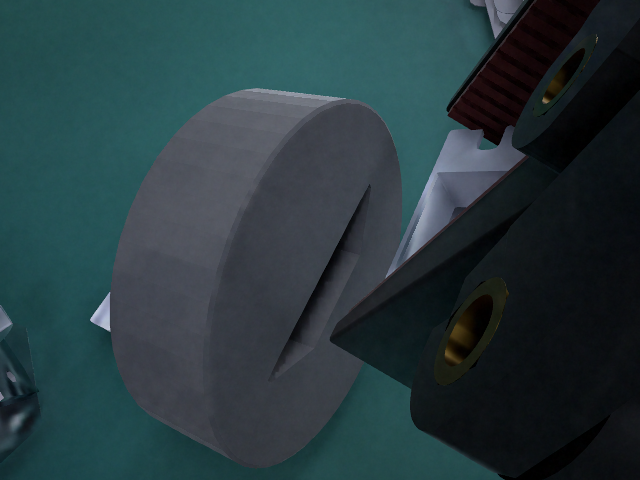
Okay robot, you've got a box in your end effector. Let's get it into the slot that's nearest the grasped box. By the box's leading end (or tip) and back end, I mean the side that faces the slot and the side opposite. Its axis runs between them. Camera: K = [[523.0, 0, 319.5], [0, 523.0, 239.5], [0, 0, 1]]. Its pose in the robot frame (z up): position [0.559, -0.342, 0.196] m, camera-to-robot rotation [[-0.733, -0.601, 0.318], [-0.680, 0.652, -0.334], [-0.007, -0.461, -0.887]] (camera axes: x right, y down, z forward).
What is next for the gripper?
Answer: Swing the box's back end 6.2° down in the image and 10.6° away from the camera, pivoting on its leading end. Move the box 18.7 mm down in the image and 3.1 mm away from the camera. Then push it straight in.
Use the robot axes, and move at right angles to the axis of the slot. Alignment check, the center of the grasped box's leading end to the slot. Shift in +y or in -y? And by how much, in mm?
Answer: 13.7 mm +y
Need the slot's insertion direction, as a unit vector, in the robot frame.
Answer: [0.91, 0.28, -0.30]
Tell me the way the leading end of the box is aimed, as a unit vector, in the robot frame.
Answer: [0.83, 0.27, -0.49]
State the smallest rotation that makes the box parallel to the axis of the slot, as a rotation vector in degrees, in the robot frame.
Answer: [3, -12, -1]
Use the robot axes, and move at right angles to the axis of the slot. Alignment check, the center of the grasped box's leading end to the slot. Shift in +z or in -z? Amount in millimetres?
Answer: 10.7 mm -z
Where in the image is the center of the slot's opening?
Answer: (330, 286)
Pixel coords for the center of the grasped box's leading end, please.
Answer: (419, 237)
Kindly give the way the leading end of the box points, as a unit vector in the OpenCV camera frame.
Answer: [-0.79, -0.09, 0.61]
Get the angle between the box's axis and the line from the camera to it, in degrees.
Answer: 62.9
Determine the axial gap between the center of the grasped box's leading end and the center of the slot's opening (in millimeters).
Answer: 21.5
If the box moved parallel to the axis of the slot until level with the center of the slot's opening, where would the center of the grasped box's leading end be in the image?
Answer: (344, 219)
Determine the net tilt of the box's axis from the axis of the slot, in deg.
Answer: 12.3
